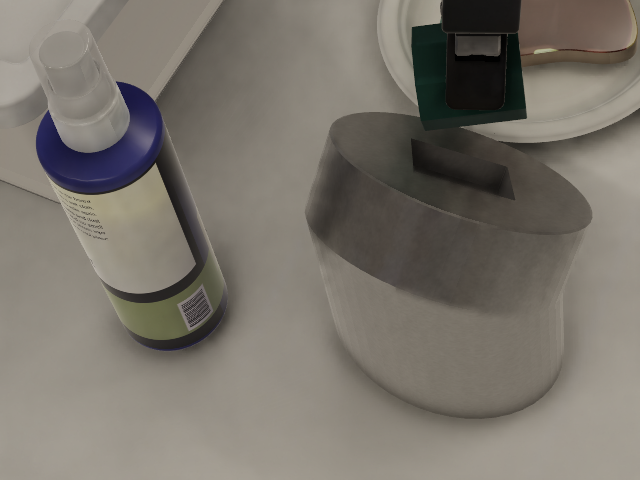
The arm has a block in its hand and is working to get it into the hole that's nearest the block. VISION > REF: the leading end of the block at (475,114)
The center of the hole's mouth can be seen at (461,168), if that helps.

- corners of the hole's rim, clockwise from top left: (410,138), (507,166), (515,200), (413,170)
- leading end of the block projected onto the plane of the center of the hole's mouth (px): (457,164)
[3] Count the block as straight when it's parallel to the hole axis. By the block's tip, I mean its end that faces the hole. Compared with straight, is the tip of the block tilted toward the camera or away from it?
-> The tip is tilted 17.2° away from the camera.
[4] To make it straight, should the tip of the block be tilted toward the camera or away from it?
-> The tip should be tilted 17.2° toward the camera.
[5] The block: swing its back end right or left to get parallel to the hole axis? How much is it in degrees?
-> right, 23.4°
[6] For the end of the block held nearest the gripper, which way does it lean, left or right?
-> left
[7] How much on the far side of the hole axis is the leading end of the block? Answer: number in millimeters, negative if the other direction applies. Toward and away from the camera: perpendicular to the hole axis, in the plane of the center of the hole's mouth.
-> +2.9
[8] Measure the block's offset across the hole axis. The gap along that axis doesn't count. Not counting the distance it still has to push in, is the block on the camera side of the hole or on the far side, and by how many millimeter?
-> On the far side, 2.9 mm.
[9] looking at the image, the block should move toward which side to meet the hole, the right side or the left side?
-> the right side
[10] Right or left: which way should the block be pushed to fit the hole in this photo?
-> It should be pushed to the right.
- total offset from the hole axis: 3.7 mm
